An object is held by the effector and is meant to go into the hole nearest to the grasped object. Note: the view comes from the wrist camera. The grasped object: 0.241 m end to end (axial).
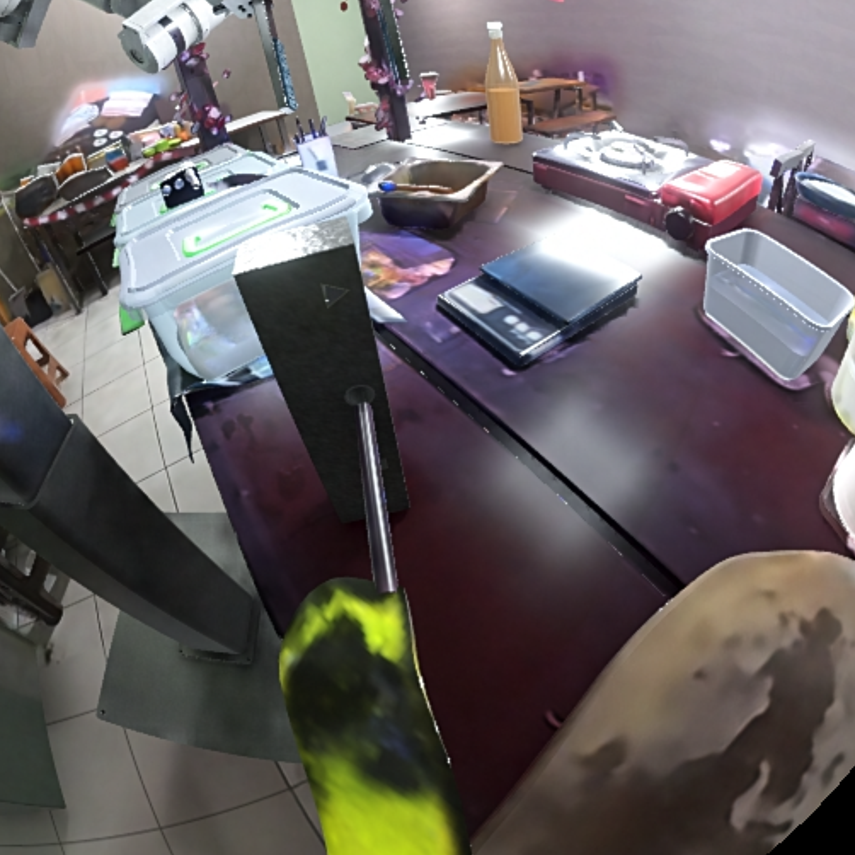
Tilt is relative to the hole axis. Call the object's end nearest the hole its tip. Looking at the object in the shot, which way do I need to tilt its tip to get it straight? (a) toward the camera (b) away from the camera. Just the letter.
a
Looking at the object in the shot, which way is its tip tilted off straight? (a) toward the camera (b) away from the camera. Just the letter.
b
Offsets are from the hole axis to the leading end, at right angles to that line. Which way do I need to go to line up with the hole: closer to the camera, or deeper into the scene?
Closer to the camera.
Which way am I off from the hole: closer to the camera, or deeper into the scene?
Deeper into the scene.
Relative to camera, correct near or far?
Near
